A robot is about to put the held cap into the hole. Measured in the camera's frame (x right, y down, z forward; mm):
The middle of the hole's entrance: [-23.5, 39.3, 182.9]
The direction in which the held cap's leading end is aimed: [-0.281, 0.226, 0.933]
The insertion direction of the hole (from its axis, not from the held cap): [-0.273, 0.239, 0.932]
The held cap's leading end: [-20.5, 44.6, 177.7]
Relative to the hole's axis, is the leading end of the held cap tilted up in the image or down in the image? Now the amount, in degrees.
1° up
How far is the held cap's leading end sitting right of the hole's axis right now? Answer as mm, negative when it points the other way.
1.9
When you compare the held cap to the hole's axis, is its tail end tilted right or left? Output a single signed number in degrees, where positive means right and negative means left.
0
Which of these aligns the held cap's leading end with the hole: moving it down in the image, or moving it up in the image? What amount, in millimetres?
6.4 mm up
